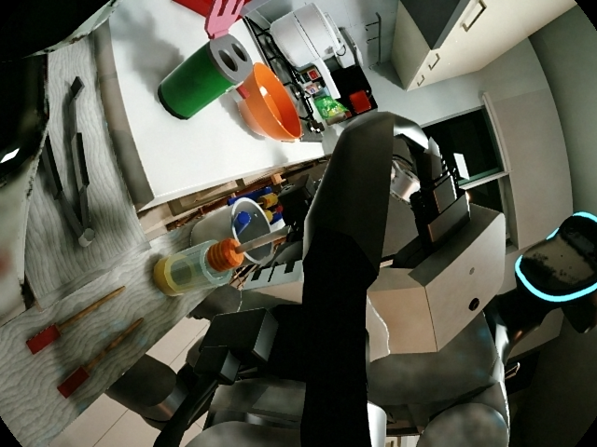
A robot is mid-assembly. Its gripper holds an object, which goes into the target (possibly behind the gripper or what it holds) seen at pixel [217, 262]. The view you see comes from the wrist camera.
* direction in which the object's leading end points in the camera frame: [-0.89, 0.36, 0.28]
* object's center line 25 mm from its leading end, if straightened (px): (234,253)
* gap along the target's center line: 11.9 mm
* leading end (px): (214,259)
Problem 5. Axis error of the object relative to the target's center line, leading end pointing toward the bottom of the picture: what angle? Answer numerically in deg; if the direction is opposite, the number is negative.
3
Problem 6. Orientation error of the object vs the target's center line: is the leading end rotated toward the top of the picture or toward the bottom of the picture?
down
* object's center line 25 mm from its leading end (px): (235,251)
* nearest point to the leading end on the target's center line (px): (225,259)
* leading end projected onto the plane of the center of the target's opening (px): (206,261)
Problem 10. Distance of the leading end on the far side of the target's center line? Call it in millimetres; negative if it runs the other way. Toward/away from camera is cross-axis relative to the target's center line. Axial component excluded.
-14.4
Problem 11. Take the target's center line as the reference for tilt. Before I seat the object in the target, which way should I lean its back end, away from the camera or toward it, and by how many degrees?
Toward the camera, by 7 degrees.
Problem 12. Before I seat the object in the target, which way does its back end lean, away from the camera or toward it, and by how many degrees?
Away from the camera, by 7 degrees.
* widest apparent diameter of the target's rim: 35 px
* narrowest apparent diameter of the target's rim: 23 px
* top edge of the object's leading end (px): (210,247)
